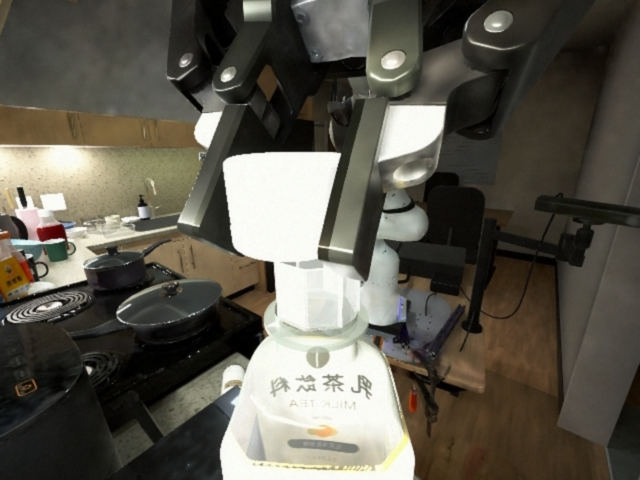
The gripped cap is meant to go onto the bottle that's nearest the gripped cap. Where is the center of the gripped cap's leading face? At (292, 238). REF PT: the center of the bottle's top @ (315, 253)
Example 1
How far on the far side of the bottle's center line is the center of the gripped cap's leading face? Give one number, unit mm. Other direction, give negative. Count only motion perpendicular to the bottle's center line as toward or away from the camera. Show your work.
Bottom at (292, 238), bottle at (315, 253)
Gap along the axis ≈ 6.1 mm
Pushed straight on, it lands at (293, 258)
Its miss has a component of 4.6 px nearer to the camera
Scale that way ≈ 1.21 px/mm
Offset = 4.6 / 1.21 = 3.8 mm
Final answer: -3.8
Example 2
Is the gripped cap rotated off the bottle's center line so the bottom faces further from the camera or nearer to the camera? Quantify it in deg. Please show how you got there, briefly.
If it were straight, the gripped cap would be seen about 73° from end-on
It's seen about 67° from end-on
Its top leans 73 - 67 = 6° nearer to the camera, so its bottom points further from the camera
Final answer: further, 6°
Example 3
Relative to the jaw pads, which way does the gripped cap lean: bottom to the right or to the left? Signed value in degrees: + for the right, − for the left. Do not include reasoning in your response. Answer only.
1
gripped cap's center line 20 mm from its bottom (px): (287, 163)
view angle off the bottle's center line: 70°
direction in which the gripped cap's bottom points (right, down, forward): [0.03, 0.91, 0.41]
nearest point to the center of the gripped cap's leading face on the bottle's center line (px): (315, 233)
